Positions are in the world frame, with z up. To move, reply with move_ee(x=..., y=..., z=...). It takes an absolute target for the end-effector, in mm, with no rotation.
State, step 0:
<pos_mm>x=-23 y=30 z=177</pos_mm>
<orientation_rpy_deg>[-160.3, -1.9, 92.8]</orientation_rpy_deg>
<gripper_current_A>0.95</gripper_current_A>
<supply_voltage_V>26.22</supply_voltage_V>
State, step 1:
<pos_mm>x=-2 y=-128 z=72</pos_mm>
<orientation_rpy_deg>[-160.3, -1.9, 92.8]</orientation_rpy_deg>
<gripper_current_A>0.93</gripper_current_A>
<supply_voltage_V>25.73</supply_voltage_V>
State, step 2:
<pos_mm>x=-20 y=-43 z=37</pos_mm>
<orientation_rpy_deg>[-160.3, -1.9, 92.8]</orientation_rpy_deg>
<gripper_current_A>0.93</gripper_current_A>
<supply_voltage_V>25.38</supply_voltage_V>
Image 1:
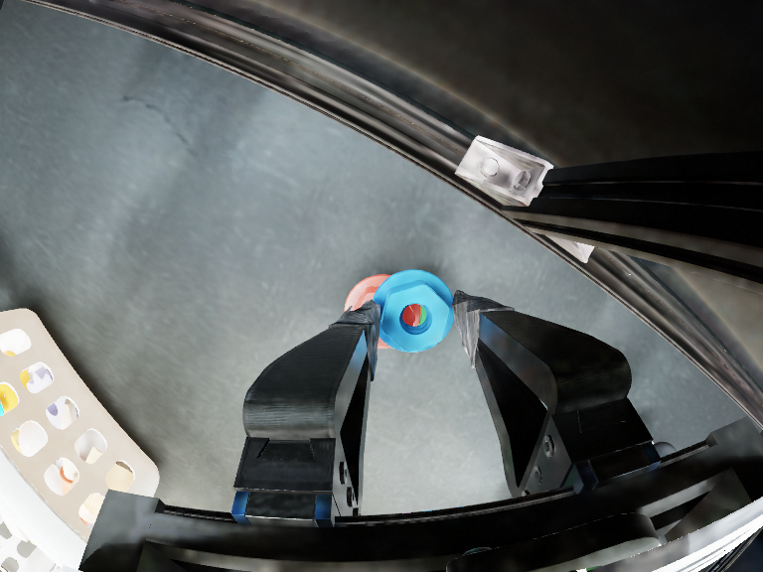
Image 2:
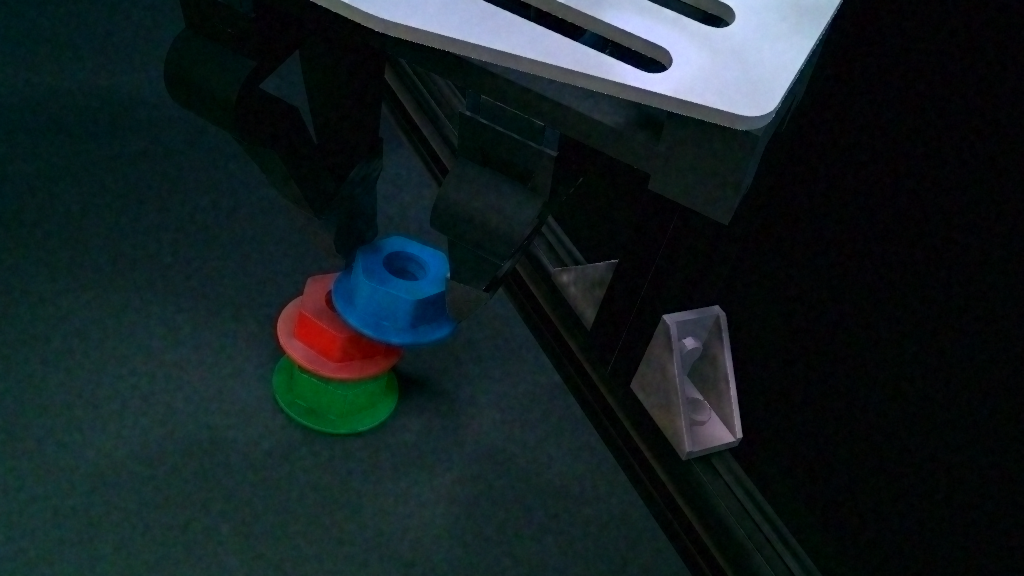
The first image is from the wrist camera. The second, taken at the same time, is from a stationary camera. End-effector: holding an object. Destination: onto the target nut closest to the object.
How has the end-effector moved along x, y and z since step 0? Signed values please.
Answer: x=3 y=-73 z=-140
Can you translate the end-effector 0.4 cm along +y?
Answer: move_ee(x=-20, y=-39, z=37)
